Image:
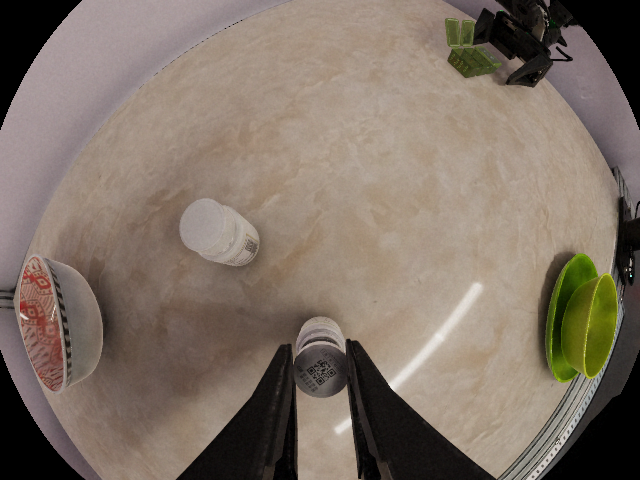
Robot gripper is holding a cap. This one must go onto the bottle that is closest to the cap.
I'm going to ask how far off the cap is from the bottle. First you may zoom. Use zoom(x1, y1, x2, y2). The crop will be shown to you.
zoom(270, 320, 370, 420)
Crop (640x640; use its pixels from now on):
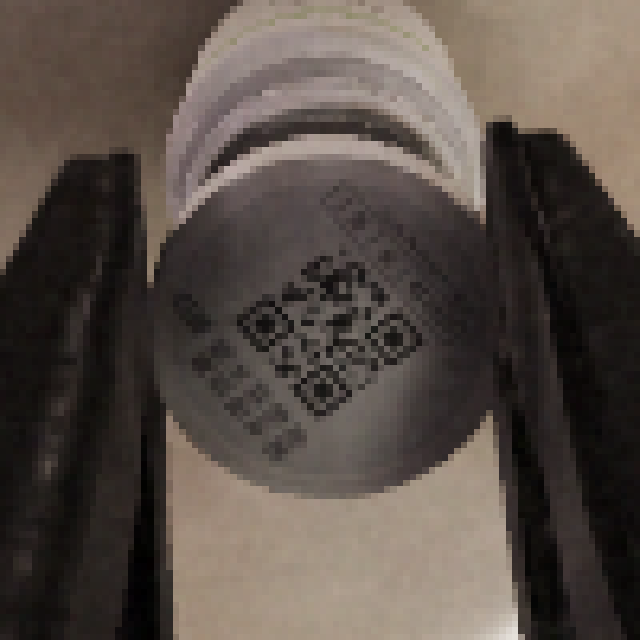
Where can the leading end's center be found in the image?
[329, 302]
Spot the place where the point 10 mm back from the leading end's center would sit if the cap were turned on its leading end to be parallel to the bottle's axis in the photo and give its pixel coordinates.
[330, 351]
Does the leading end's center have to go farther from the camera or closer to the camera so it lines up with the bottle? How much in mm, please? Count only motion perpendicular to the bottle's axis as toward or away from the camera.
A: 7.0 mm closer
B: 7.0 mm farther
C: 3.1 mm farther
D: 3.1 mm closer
D
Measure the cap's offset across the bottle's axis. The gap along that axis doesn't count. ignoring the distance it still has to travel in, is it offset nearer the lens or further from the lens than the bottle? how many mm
further from the lens, 3.1 mm
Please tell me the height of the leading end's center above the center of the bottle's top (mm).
7.5
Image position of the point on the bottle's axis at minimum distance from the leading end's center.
[328, 265]
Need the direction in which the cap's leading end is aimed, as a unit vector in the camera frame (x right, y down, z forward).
[0.00, 0.36, 0.93]
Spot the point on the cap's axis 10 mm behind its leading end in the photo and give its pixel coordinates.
[329, 327]
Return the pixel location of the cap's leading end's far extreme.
[333, 463]
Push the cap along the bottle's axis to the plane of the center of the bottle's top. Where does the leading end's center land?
[328, 270]
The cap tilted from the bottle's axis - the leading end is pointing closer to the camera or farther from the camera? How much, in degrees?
10.4° farther
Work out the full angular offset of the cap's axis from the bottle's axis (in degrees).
10.4
